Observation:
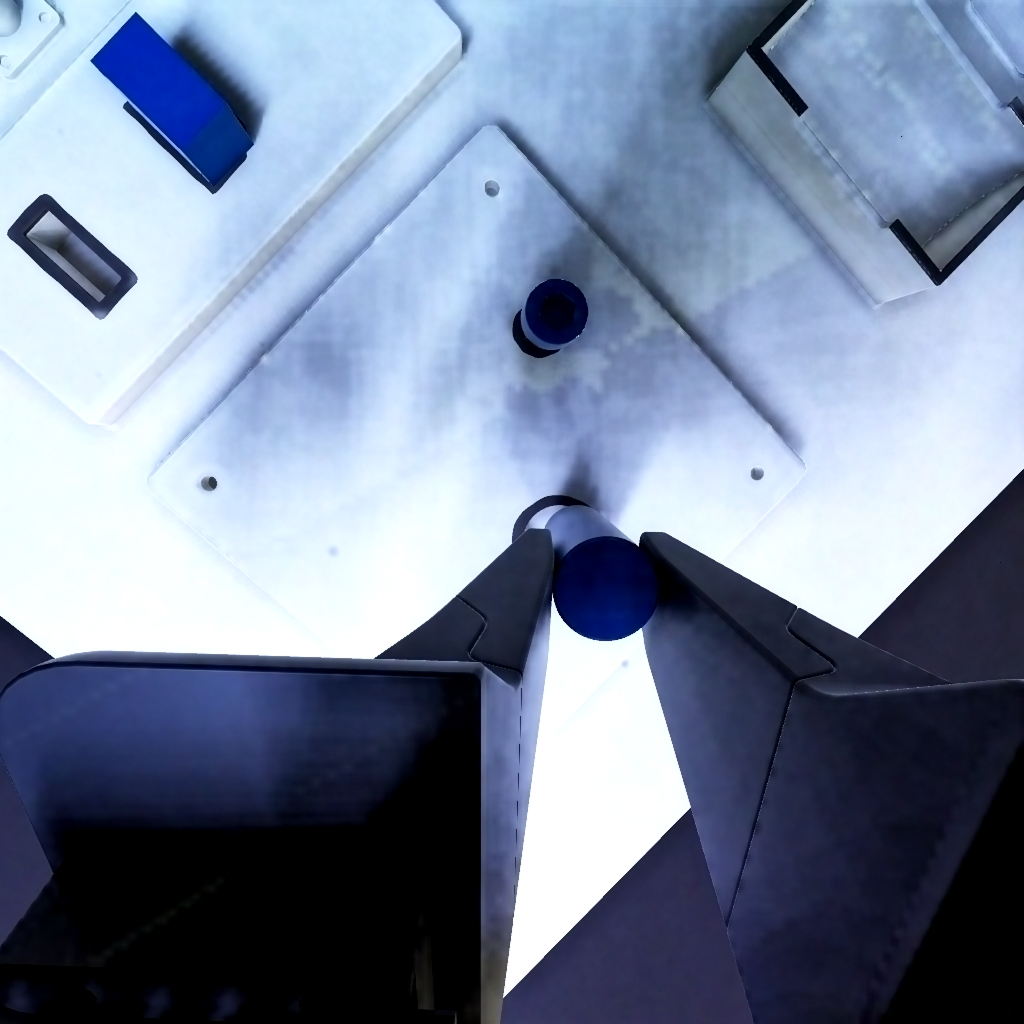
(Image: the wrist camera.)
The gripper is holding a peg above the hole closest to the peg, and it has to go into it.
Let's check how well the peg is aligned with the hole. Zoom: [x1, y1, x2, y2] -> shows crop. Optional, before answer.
[470, 360, 720, 610]
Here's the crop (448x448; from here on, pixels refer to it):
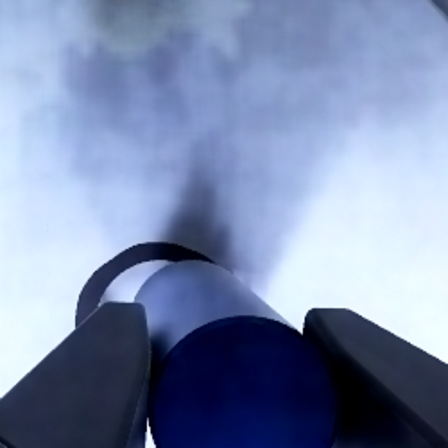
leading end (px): (191, 321)
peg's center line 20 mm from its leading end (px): (206, 348)
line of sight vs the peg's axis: 10°
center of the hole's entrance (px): (159, 324)
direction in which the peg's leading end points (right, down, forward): [0.02, -0.10, 0.99]
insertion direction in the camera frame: [-0.10, -0.12, 0.99]
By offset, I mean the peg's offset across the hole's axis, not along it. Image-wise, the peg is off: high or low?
High
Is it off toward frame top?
Yes
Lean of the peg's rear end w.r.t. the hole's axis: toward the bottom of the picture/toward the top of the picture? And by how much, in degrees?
1° up
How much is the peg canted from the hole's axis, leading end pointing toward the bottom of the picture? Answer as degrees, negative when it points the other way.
1
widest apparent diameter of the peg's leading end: 125 px
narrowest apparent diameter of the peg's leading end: 123 px
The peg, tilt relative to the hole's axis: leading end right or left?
right
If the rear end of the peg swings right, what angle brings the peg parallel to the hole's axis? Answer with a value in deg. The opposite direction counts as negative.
7
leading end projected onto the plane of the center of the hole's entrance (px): (183, 315)
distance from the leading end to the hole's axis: 3.5 mm
